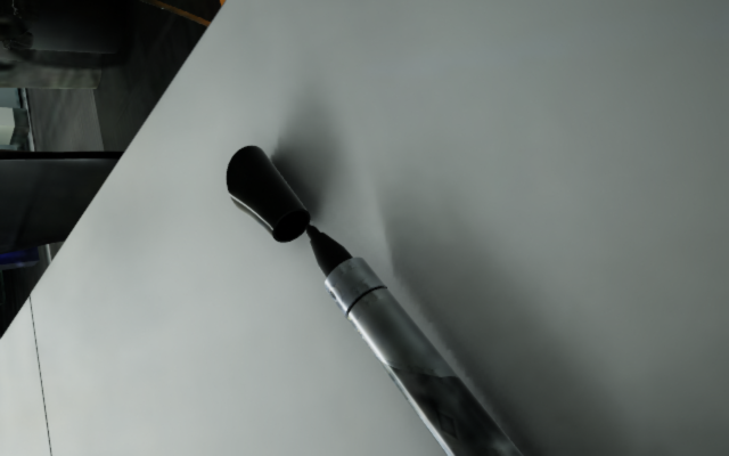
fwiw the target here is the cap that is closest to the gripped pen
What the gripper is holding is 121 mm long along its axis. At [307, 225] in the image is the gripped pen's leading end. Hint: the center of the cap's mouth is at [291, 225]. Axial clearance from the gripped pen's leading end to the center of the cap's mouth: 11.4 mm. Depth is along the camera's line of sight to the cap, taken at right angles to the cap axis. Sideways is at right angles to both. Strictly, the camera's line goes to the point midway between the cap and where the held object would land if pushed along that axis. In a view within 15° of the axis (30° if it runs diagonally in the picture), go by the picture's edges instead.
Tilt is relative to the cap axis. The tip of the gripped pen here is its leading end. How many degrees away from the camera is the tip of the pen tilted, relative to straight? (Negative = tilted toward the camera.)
-3°
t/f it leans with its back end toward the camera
false
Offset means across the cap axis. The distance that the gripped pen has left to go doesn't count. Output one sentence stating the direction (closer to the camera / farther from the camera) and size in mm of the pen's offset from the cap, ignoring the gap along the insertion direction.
The pen is 9 mm closer to the camera.
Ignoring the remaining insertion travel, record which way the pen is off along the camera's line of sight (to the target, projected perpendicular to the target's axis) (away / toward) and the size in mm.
Toward, 9 mm
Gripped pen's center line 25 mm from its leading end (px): [347, 277]
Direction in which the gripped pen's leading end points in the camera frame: [-0.56, -0.66, 0.51]
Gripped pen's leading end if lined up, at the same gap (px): [307, 245]
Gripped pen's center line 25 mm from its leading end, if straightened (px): [347, 274]
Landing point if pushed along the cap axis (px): [290, 205]
